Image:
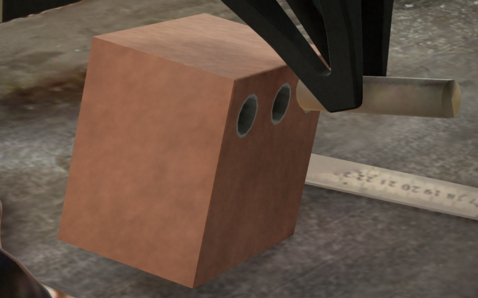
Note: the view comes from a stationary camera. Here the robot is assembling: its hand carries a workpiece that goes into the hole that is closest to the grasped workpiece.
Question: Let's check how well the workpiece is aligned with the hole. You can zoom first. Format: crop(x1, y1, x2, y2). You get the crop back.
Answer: crop(220, 0, 450, 230)
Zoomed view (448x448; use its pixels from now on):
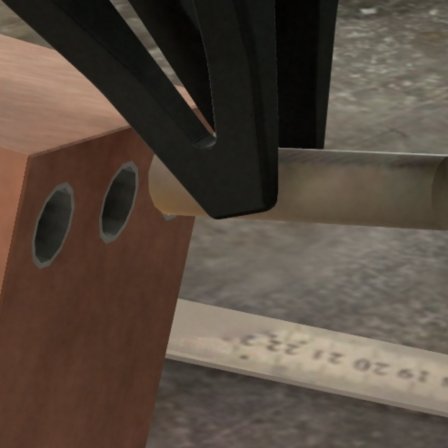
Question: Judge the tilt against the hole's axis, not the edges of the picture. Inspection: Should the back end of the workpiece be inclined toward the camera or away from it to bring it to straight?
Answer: The back end should be inclined 16° away from the camera.
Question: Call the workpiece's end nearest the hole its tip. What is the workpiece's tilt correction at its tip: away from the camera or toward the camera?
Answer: The tip needs 16° toward the camera.
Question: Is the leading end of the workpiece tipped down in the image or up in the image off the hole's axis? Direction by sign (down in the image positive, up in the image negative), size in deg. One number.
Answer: +11
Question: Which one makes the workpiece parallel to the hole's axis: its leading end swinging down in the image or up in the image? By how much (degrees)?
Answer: Up, 11 degrees
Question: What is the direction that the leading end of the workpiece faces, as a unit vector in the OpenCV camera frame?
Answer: [-0.79, -0.06, 0.61]
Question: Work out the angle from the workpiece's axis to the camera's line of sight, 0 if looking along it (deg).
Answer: 55 degrees
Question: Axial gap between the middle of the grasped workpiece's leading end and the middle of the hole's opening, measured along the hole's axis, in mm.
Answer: 9.8 mm
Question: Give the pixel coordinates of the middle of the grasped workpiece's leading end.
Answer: (169, 178)
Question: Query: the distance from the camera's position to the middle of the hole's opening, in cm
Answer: 61.2 cm
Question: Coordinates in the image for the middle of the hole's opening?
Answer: (118, 201)
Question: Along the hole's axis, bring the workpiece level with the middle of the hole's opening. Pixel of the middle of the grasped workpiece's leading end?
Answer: (123, 164)
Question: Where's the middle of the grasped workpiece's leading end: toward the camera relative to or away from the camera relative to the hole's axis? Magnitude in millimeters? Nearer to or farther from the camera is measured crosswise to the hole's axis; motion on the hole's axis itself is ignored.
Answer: Toward, 3.7 mm
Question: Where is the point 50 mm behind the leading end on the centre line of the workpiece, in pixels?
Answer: (393, 189)
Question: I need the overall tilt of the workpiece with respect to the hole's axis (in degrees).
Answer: 20 degrees
